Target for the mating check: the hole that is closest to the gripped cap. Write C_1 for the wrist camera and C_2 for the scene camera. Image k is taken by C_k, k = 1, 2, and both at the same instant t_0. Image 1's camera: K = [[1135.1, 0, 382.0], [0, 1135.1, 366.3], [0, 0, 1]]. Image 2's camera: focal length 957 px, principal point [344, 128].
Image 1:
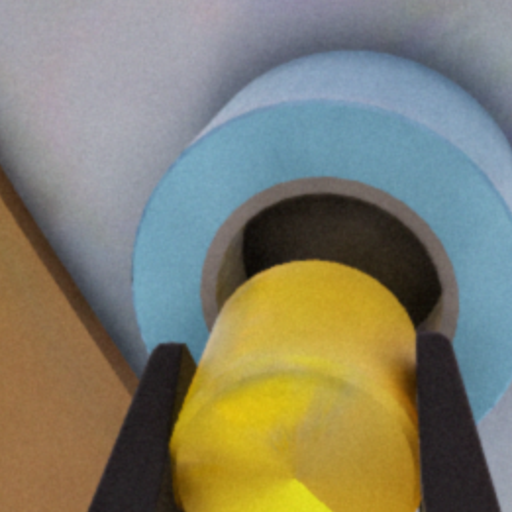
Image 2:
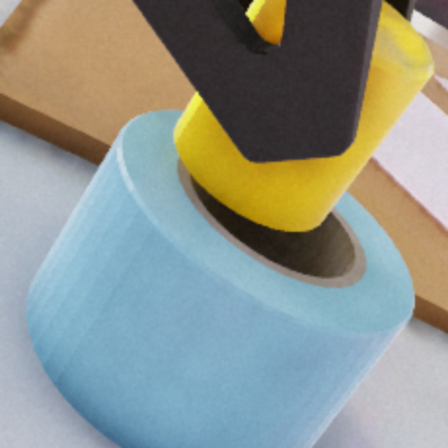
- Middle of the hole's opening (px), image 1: [328, 303]
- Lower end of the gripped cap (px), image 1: [314, 360]
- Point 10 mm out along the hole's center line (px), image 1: [316, 337]
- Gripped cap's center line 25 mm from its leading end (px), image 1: [298, 458]
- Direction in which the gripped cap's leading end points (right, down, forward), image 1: [0.01, -0.41, 0.91]
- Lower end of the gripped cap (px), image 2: [252, 168]
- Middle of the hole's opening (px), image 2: [274, 211]
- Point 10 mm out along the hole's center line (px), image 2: [310, 158]
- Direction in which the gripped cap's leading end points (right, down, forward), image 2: [-0.54, 0.74, 0.39]
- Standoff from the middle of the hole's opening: 3 mm
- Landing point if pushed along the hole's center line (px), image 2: [243, 182]
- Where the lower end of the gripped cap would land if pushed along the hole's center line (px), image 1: [317, 350]
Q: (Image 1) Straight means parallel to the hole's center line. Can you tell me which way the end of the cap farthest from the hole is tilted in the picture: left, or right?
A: Right
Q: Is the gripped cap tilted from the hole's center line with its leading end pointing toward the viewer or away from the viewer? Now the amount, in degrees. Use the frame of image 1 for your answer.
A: Away, 4°
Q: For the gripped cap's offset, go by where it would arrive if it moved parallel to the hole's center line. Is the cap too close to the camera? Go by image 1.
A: No.
